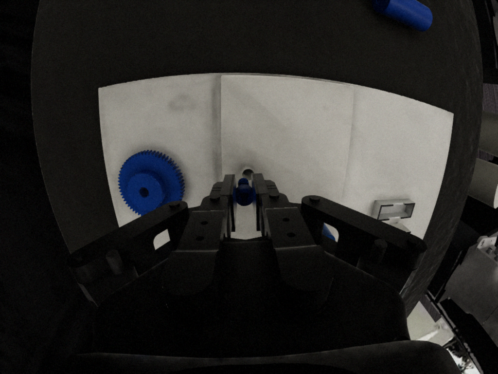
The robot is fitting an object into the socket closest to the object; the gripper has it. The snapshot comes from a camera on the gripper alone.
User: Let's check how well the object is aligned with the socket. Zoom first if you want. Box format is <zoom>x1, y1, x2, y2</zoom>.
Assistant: <zoom>190, 120, 290, 220</zoom>
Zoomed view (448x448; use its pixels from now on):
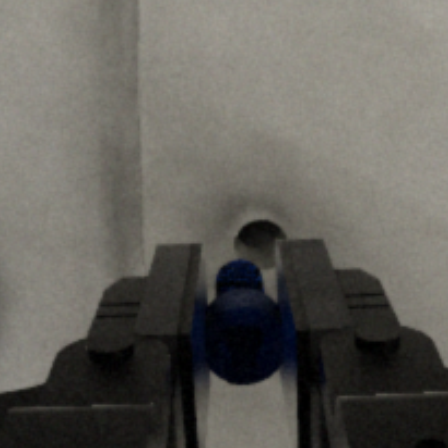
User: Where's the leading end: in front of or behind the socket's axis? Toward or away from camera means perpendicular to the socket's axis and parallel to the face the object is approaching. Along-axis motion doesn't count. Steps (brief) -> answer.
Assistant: Leading end at [239, 281], socket at [260, 246]
Gap along the axis ≈ 7.9 mm
Pushed straight in, it lands at [237, 265]
Its miss has a component of 16.3 px away from the viewer
Scale that way ≈ 5.47 px/mm
Offset = 16.3 / 5.47 = 3.0 mm
Answer: behind
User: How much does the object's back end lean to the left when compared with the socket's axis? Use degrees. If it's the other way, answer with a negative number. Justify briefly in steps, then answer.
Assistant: Leading end at [239, 281]
20 mm back along its center line: [243, 328]
If it were straight, that would be at [243, 327]
The difference has a component of 0.5 px to the left
At about 6.86 px/mm, that's 0.5 / 6.86 = 0.1 mm
Its back end leans asin(0.1 / 20) = 0° that way
Answer: 0
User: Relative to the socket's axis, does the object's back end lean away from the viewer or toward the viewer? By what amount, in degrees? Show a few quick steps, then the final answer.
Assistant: If it were straight, the object would be seen about 20° from end-on
It's seen about 21° from end-on
Its back end leans 21 - 20 = 1° away from the viewer, so its leading end points toward the viewer
Answer: 1° away
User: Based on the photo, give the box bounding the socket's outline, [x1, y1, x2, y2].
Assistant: [234, 221, 287, 270]
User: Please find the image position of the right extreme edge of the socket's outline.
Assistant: [286, 242]
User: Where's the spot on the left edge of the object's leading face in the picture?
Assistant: [215, 284]
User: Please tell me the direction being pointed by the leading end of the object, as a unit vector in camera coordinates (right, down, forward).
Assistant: [-0.05, -0.37, 0.93]
